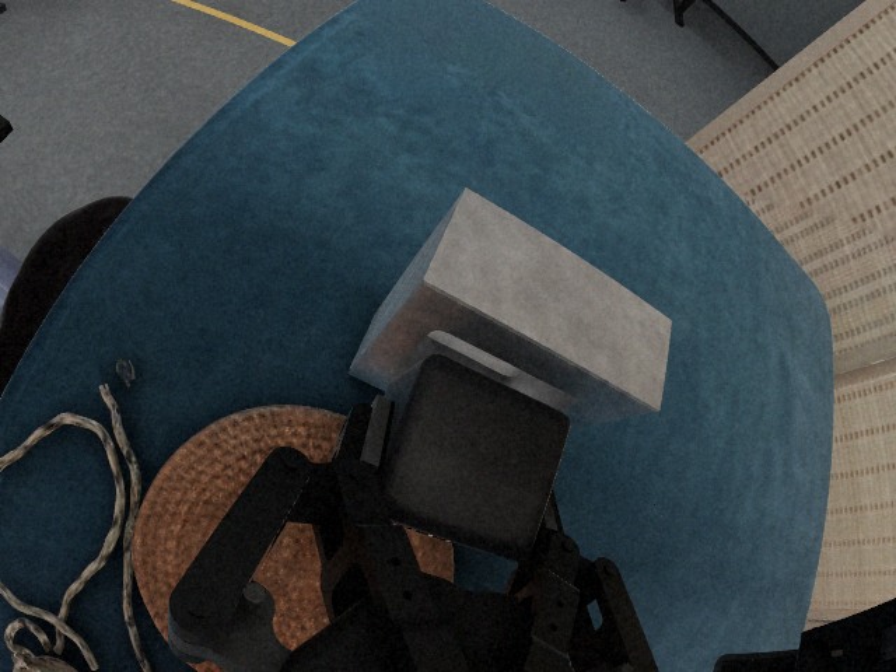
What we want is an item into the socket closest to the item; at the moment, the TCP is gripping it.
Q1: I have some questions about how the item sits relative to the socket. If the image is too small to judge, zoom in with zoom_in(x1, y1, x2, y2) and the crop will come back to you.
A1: zoom_in(300, 250, 660, 610)
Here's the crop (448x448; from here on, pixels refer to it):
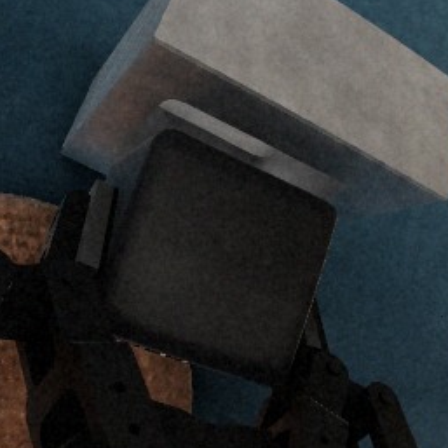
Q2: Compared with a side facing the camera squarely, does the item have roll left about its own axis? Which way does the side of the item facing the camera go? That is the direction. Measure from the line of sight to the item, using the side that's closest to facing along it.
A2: no
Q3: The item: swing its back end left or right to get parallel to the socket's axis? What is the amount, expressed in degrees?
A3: left, 1°
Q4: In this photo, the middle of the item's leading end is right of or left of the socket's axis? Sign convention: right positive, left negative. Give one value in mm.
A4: 0
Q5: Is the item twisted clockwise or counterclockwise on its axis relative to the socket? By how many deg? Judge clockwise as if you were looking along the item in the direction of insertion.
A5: 0°
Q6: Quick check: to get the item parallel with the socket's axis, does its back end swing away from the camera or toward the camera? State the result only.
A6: toward
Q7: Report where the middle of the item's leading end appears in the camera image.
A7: (213, 177)
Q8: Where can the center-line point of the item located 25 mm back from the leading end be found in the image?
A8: (188, 252)
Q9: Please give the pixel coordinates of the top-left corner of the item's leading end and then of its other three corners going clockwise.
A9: (111, 158), (169, 120), (339, 198), (242, 214)
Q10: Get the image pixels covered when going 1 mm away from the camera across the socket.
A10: 1.0
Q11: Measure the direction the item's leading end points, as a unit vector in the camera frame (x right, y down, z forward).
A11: [0.32, -0.88, 0.36]
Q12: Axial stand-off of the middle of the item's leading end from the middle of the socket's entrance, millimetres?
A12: 3 mm
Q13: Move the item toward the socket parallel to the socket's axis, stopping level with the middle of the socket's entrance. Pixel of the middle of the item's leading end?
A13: (216, 169)
